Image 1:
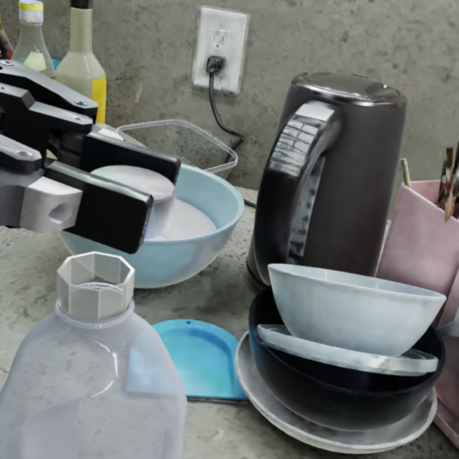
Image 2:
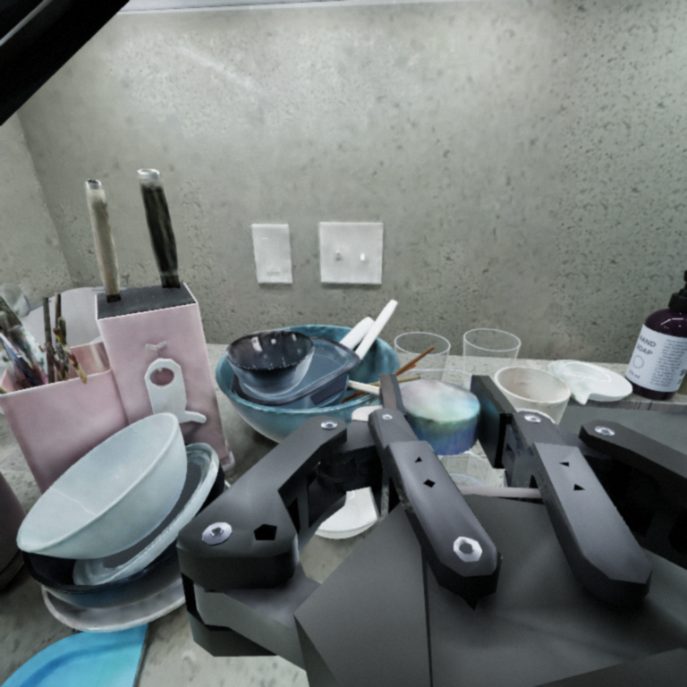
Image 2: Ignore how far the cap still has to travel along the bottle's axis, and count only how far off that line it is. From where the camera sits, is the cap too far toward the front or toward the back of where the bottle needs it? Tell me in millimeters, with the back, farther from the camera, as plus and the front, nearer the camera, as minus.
+2.2 mm
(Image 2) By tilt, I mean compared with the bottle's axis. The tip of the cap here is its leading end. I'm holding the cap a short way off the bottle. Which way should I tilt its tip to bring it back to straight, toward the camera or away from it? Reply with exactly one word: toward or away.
away
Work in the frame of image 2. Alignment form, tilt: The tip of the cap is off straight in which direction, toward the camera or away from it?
The tip is off straight by 3° toward the camera.
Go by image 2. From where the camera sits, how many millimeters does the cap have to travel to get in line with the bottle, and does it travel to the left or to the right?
14.5 mm, to the right
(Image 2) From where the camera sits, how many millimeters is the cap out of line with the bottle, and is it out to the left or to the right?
14.5 mm, to the left
